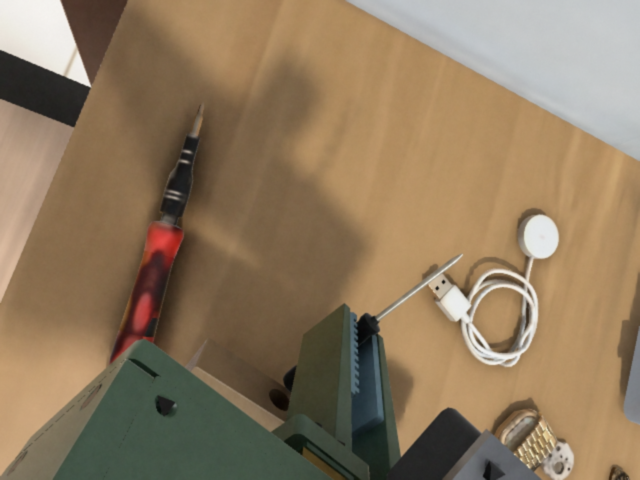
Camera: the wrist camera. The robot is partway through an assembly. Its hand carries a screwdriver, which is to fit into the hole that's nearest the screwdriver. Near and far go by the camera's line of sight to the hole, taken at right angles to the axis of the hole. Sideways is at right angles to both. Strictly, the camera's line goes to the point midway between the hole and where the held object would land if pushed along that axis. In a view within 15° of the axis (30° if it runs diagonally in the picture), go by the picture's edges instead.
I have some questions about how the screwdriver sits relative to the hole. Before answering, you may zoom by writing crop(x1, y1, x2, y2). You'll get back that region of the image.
crop(230, 340, 330, 440)
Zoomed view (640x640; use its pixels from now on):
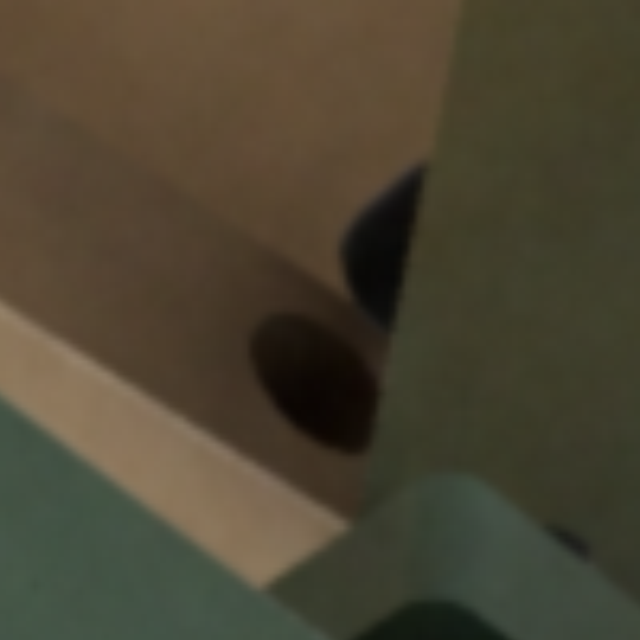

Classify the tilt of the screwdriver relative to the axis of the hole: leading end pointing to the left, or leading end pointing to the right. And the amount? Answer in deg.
9° left

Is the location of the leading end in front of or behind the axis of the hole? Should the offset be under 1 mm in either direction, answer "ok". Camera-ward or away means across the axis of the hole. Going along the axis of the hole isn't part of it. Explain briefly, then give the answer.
Leading end at (378, 289), hole at (320, 382)
Gap along the axis ≈ 2.1 mm
Pushed straight in, it lands at (360, 310)
Its miss has a component of 79.4 px away from the viewer
Scale that way ≈ 8.41 px/mm
Offset = 79.4 / 8.41 = 9.4 mm
Answer: Behind
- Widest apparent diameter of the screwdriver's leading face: 143 px
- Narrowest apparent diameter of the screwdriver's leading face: 75 px
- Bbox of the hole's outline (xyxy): [249, 313, 389, 454]
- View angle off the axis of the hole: 57°
